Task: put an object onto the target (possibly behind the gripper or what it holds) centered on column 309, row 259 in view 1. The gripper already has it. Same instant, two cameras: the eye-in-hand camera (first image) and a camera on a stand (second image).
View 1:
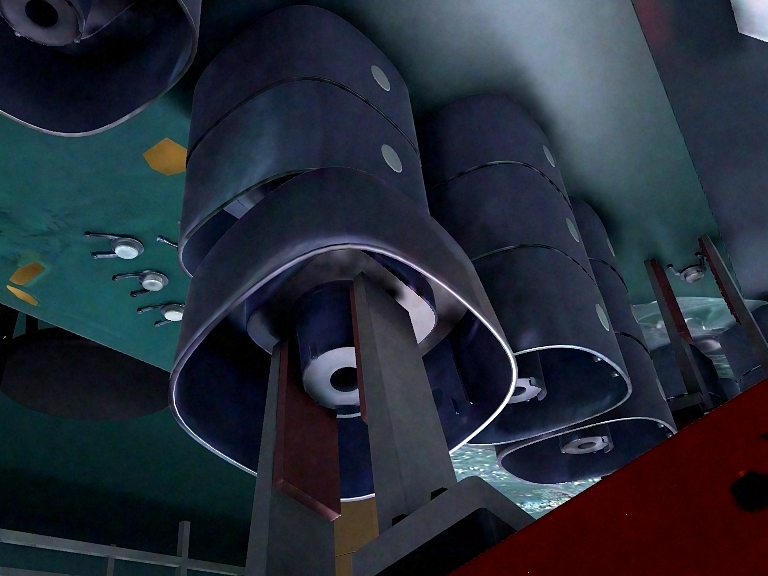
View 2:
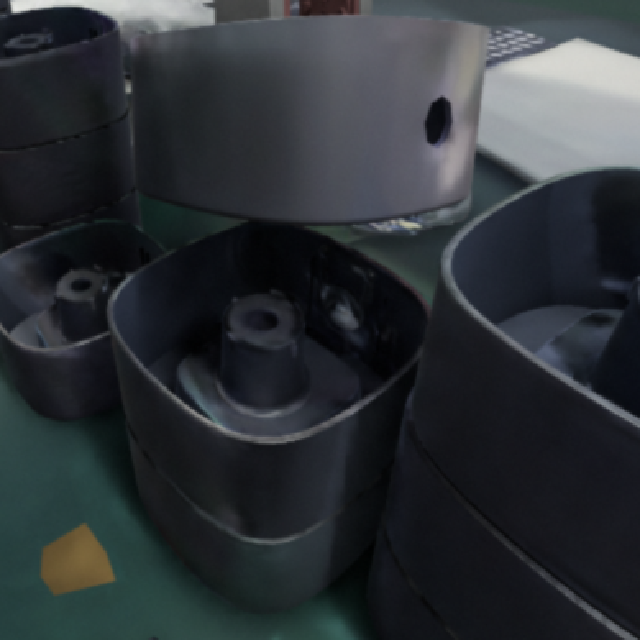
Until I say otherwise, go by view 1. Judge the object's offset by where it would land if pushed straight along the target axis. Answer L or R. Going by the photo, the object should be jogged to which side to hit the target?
L
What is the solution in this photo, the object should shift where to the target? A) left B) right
A
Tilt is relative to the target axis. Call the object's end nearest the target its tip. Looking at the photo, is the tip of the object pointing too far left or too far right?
It's pointing too far left.
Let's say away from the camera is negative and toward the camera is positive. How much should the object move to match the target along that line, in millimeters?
-17 mm
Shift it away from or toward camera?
Away
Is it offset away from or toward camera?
Toward
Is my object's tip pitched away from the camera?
Yes.
